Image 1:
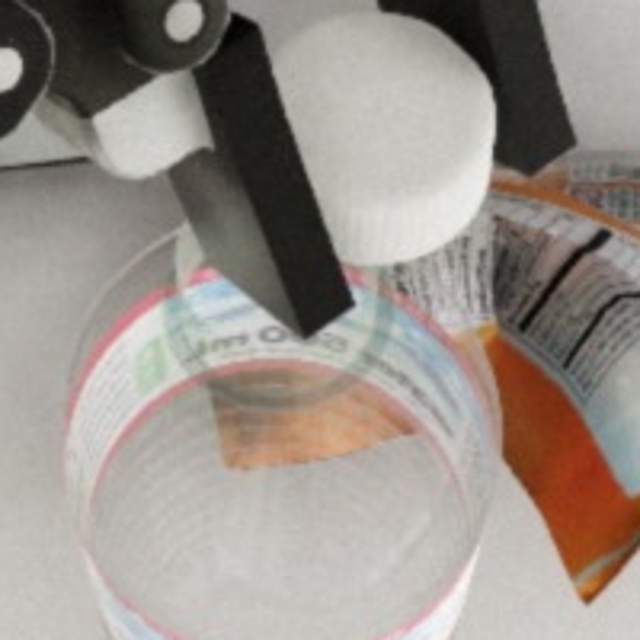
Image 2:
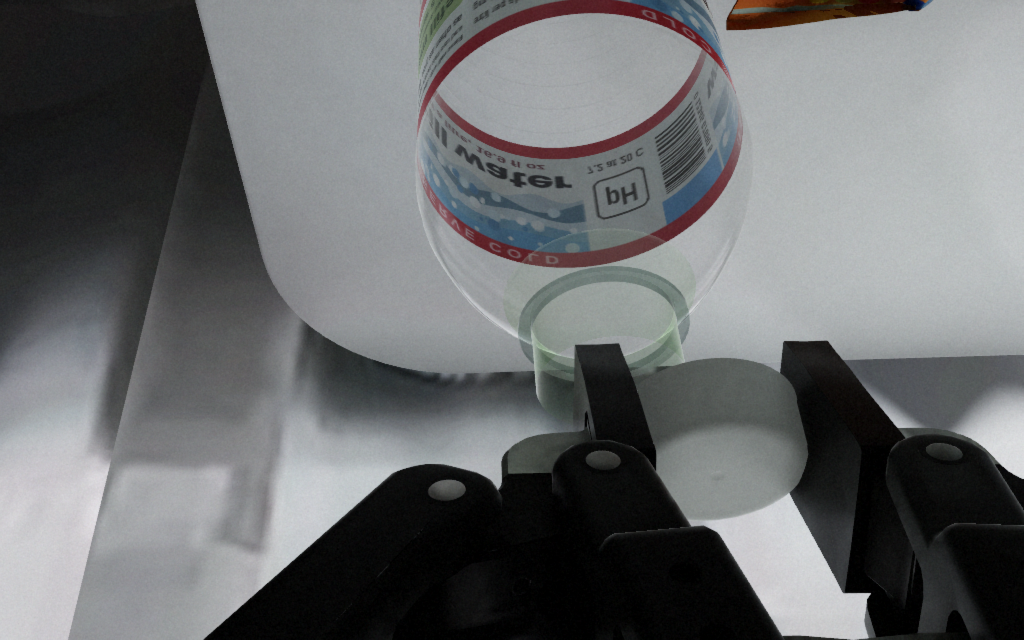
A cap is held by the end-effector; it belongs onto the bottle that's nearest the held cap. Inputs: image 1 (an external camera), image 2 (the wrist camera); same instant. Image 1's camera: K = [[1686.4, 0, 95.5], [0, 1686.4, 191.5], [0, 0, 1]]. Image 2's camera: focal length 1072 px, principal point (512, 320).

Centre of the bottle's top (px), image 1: (276, 301)
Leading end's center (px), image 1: (367, 159)
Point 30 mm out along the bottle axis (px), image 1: (277, 172)
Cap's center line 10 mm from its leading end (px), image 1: (370, 111)
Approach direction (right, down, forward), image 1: [0.09, 0.51, 0.85]
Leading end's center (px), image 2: (705, 414)
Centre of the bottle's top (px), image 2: (604, 331)
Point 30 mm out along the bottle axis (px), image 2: (624, 488)
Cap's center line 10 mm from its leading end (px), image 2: (716, 469)
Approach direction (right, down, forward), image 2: [-0.04, -0.75, 0.65]
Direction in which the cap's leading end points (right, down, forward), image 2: [-0.03, -0.75, 0.66]
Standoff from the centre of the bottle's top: 17.9 mm
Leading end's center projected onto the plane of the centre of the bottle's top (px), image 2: (688, 326)
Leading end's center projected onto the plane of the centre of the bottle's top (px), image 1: (360, 236)
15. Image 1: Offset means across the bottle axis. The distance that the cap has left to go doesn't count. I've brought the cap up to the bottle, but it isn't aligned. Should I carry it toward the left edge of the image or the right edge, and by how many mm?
The left edge, 9.9 mm
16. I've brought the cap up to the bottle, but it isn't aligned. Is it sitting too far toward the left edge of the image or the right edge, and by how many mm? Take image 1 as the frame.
The right edge, 9.9 mm
